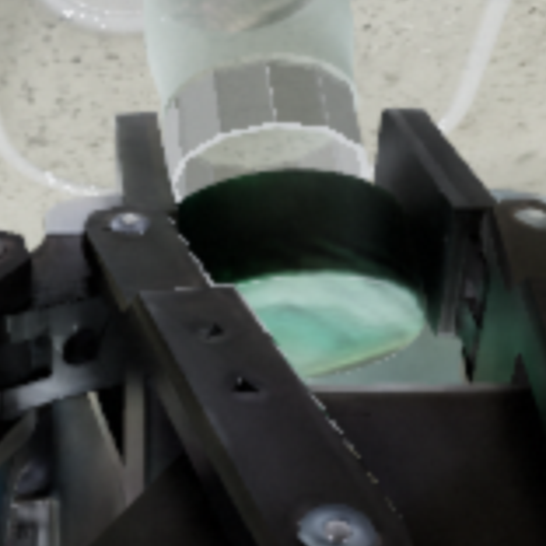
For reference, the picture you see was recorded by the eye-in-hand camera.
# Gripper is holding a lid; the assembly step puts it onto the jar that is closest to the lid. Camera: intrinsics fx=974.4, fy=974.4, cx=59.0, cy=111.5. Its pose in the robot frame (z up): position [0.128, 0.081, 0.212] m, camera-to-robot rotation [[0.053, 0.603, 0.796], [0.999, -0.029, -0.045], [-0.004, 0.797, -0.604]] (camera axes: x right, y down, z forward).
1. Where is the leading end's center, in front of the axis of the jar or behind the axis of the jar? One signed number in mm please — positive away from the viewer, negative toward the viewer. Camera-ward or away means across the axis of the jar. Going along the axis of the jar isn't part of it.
-8.5
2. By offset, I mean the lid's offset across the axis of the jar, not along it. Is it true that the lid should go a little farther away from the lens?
Yes
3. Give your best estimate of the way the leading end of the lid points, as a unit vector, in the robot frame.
[0.00, 0.00, -1.00]
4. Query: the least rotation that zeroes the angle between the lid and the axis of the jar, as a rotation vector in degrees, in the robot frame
[0, 0, 0]
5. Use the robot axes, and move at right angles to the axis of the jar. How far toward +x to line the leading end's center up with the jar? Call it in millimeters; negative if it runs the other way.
+8.4
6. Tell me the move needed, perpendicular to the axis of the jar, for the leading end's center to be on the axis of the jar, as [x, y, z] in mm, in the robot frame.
[8.4, 1.5, 0.0]
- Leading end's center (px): x=277, y=235
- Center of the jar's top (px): x=268, y=181
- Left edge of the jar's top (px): x=170, y=193
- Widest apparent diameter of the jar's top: 200 px
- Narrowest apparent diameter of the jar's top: 106 px
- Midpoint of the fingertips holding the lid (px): x=262, y=155
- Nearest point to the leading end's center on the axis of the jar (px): x=280, y=260
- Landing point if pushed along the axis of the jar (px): x=265, y=155
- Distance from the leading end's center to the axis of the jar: 8.5 mm
